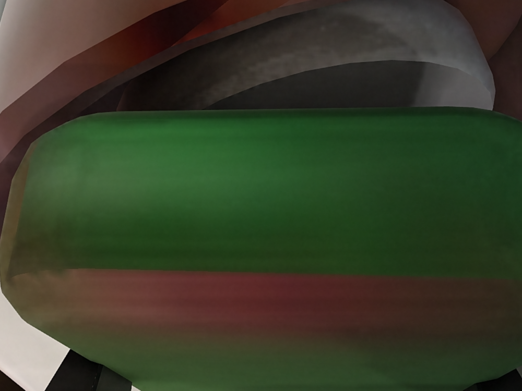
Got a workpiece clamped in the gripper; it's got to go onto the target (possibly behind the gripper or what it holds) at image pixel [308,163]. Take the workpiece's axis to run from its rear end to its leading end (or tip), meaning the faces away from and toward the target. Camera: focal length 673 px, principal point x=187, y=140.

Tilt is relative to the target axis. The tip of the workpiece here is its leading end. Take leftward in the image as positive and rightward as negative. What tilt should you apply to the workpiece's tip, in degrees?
13°

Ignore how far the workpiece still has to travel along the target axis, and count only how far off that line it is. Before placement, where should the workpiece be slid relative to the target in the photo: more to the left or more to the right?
It should be slid more to the right.

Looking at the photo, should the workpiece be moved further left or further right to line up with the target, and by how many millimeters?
Further right, 6 mm
